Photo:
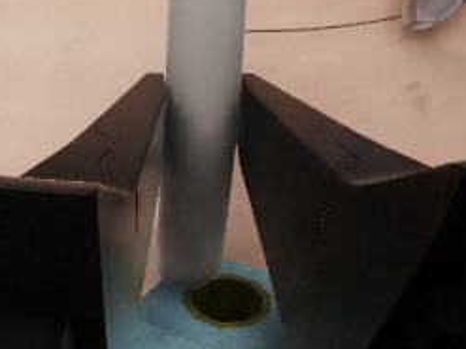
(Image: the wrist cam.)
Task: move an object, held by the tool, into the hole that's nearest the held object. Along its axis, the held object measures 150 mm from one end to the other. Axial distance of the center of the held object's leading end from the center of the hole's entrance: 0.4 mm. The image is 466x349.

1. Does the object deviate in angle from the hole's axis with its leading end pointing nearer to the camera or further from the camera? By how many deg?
Further, 0.8 degrees
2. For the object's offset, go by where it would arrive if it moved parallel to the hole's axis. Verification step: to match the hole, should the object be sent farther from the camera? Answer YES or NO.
NO
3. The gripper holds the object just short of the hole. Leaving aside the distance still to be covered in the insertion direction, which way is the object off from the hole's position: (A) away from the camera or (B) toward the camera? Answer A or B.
A
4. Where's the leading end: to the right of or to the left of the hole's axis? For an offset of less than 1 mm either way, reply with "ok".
Left
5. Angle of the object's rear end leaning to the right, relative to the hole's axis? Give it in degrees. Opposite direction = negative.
-0.8
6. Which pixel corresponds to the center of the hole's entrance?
(227, 299)
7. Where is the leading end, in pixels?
(187, 274)
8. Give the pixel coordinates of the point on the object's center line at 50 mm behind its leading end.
(203, 91)
